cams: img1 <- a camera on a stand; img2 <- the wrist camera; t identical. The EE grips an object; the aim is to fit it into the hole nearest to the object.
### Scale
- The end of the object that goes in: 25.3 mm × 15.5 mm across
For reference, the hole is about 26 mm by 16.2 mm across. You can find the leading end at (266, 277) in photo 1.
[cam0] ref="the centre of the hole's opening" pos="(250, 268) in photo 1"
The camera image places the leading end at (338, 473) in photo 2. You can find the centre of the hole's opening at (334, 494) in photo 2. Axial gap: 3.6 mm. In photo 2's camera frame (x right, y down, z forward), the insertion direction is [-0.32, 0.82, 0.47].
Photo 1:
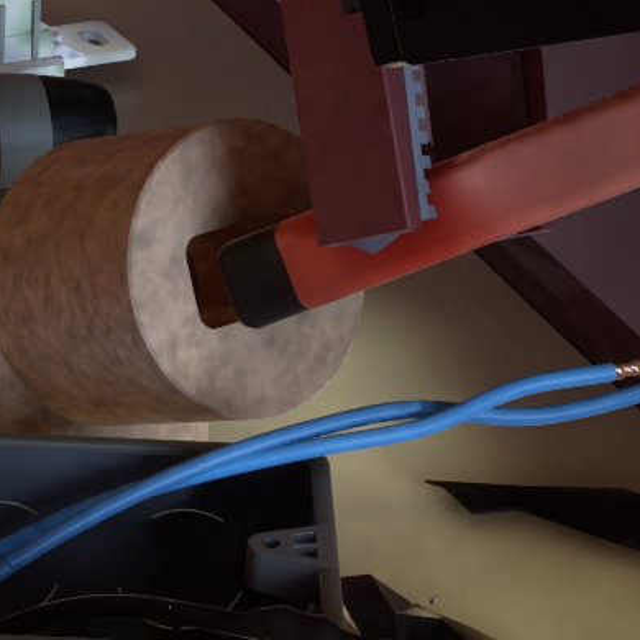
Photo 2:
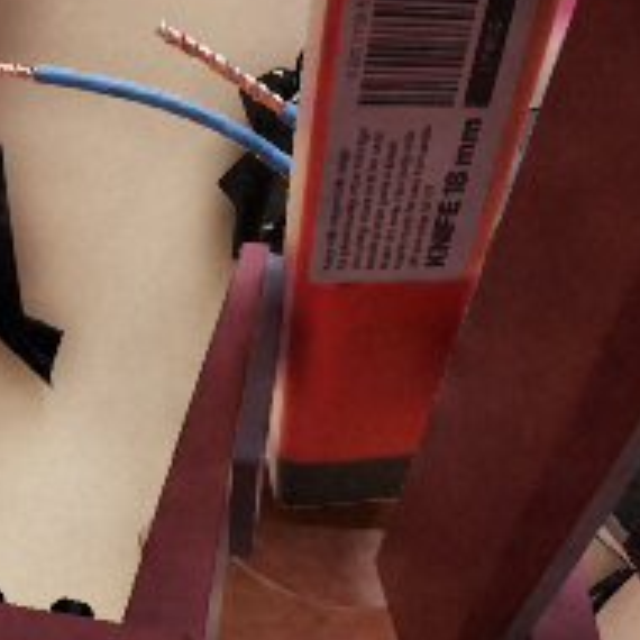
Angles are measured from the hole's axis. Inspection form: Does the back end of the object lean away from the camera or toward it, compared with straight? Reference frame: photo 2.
The back end leans 15° toward the camera.
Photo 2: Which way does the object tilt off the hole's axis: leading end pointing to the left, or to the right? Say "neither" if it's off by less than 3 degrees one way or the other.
right
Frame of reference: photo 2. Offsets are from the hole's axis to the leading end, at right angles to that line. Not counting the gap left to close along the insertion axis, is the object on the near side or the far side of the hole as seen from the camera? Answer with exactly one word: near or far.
far
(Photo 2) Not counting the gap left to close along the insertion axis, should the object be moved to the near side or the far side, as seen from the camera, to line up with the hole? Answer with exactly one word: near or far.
near
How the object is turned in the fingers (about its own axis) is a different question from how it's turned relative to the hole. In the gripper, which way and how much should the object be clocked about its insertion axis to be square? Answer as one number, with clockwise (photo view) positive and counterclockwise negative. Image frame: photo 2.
13°
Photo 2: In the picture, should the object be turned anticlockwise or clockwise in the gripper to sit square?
clockwise
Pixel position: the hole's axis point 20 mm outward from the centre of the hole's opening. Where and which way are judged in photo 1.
(325, 261)
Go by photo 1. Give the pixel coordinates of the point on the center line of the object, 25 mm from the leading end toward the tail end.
(374, 235)
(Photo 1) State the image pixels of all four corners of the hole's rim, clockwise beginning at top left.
(181, 239), (297, 205), (318, 296), (203, 333)
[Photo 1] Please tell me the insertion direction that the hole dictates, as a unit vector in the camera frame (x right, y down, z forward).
[-0.61, 0.05, 0.79]
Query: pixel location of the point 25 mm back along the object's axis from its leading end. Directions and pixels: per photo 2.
(355, 385)
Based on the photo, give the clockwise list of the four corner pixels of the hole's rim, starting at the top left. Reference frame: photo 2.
(258, 456), (391, 467), (412, 531), (270, 524)
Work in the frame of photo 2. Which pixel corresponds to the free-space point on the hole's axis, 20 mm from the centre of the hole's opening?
(368, 412)
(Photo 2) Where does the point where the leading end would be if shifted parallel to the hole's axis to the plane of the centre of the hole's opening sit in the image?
(333, 487)
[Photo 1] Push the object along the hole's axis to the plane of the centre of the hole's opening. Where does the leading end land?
(253, 278)
